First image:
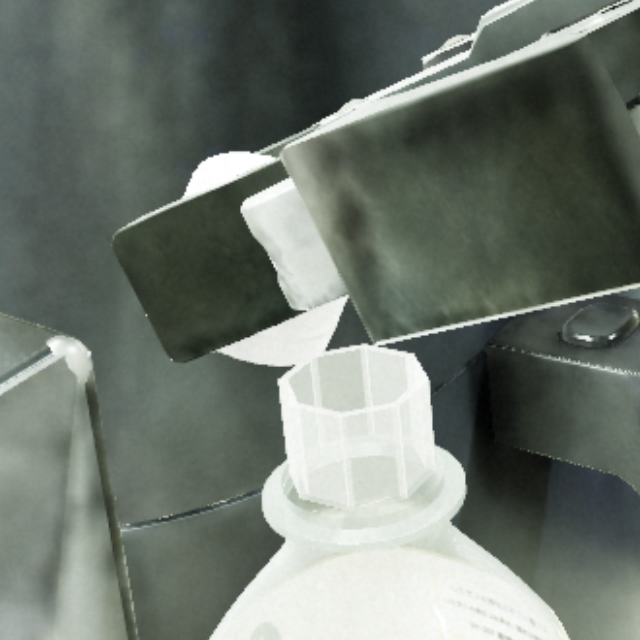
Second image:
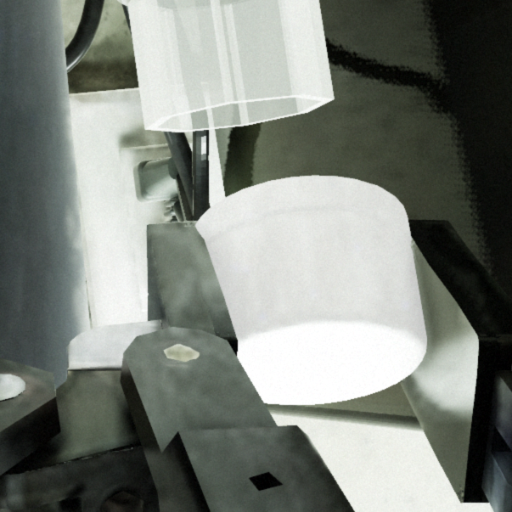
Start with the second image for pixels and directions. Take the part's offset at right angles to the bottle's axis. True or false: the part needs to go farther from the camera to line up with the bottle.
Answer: False
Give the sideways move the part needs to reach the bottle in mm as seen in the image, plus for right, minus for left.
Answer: -5.4 mm
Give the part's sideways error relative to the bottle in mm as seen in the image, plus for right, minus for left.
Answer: +5.4 mm
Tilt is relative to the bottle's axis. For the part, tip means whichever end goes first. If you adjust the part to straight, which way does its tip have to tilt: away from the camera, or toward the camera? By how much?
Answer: Toward the camera, 27 degrees
